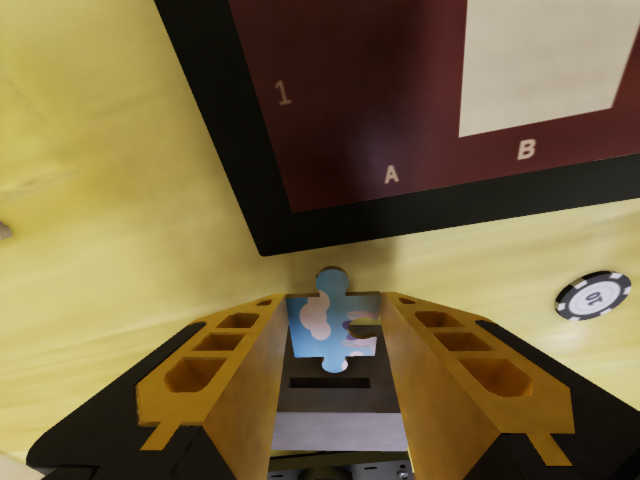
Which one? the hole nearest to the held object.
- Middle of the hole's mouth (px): (329, 382)
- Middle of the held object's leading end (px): (334, 370)
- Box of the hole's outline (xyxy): [288, 377, 371, 388]
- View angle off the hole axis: 29 deg
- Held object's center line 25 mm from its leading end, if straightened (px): (335, 340)
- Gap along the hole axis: 5 mm
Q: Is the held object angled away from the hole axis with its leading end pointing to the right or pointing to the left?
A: Right
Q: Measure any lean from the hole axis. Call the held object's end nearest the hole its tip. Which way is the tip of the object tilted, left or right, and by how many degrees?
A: Right, 2 degrees
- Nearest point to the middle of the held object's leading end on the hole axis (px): (329, 377)
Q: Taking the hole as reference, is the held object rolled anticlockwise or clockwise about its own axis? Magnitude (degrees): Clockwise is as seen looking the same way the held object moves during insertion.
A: 0 deg
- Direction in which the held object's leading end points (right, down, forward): [0.05, 0.88, 0.46]
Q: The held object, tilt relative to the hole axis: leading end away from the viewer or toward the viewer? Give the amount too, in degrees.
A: 1 deg away
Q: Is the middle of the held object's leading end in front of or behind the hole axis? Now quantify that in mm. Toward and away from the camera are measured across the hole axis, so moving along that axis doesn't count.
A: 4 mm behind
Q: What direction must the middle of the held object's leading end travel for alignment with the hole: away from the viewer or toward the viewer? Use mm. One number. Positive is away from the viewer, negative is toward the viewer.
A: -4
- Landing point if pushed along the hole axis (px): (334, 375)
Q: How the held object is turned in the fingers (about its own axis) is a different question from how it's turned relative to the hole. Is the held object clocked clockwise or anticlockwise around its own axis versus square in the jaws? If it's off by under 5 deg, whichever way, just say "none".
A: none
